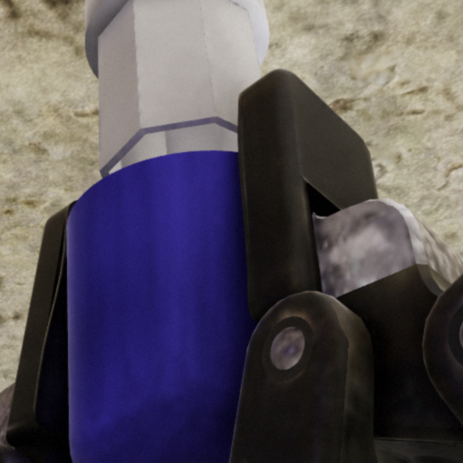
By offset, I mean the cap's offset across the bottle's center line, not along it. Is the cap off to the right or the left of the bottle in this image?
The left

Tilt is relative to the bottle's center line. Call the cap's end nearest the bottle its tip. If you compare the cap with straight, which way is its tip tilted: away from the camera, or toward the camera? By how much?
Toward the camera, 4.8 degrees

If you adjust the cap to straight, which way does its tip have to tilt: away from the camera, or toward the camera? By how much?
Away from the camera, 4.8 degrees

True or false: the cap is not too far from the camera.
True
